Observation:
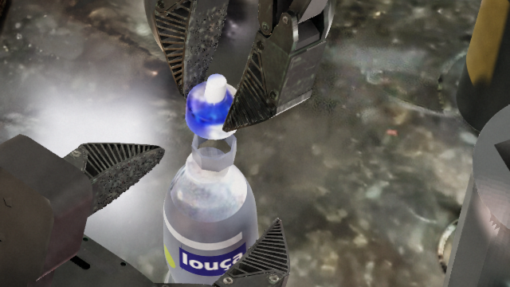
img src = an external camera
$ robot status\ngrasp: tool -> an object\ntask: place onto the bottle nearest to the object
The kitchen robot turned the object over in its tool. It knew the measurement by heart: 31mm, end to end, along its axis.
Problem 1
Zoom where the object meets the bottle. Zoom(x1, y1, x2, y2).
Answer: zoom(160, 60, 280, 180)
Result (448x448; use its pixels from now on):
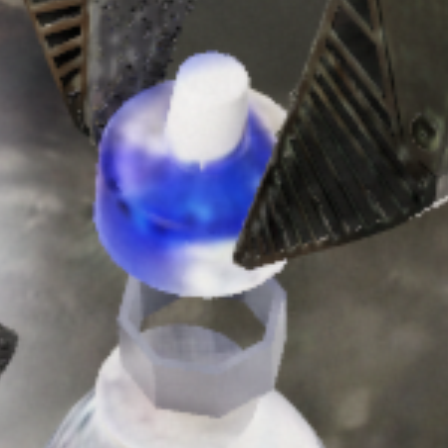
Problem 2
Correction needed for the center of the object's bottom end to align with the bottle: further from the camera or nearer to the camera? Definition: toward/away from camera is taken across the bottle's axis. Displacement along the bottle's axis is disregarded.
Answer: Nearer
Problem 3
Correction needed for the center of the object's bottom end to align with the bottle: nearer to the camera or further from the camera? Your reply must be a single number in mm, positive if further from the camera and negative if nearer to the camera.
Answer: -5.0
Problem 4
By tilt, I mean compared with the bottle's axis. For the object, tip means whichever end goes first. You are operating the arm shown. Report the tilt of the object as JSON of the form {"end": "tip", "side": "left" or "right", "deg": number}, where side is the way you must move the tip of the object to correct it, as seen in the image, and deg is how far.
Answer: {"end": "tip", "side": "right", "deg": 5.5}
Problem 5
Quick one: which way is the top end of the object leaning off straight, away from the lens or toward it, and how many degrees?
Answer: Away from the lens, 4.9°
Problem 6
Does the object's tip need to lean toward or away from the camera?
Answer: It needs to lean away from the camera.
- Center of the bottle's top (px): (201, 306)
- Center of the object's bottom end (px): (197, 219)
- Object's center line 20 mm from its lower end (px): (207, 128)
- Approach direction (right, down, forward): [0.00, 0.56, 0.83]
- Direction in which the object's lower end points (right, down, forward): [-0.09, 0.63, 0.77]
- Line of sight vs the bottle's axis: 34.4 degrees
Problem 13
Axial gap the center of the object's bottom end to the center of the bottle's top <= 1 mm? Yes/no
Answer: No
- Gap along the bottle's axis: 14.8 mm
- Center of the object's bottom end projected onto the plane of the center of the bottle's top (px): (200, 278)
